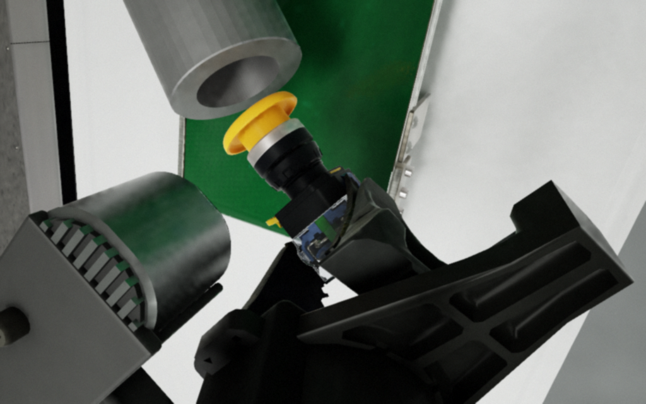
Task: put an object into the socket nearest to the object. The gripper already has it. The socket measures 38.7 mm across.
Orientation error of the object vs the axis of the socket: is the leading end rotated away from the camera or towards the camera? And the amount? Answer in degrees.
3° towards

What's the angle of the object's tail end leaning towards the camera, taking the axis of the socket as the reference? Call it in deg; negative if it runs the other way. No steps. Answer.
-3

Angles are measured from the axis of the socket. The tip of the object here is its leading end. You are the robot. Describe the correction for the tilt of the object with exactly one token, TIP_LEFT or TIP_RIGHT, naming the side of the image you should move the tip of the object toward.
TIP_RIGHT
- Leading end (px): [254, 116]
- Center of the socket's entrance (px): [239, 83]
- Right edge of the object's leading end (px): [286, 92]
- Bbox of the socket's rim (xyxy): [196, 55, 279, 107]
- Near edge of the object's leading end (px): [249, 103]
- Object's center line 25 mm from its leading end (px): [290, 161]
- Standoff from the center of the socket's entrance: 16.7 mm
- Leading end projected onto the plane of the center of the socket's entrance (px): [238, 83]
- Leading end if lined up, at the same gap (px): [255, 116]
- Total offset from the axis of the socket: 0.2 mm
